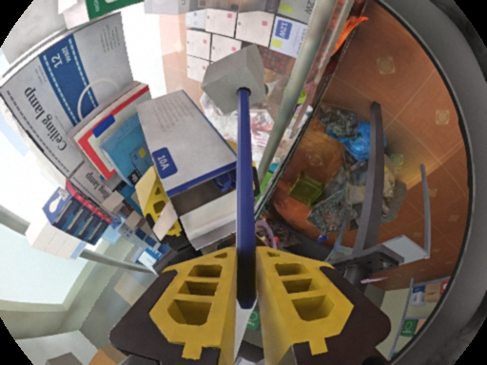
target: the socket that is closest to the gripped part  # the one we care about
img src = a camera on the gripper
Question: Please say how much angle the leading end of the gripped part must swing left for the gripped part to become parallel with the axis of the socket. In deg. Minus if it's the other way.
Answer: -1
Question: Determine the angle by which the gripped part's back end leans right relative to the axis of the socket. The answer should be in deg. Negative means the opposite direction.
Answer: 1
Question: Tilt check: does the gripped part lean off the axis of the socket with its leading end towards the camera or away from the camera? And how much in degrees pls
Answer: Towards, 6 deg
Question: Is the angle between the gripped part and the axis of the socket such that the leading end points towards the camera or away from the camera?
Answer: Towards
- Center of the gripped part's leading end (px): x=243, y=93
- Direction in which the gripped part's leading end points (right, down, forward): [-0.01, -0.94, 0.35]
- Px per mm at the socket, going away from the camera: 1.1
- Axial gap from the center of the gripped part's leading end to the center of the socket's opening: 0.8 mm
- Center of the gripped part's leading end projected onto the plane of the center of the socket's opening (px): x=243, y=92
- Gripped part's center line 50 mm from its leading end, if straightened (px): x=242, y=145
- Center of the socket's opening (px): x=243, y=92
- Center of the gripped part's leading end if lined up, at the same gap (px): x=243, y=93
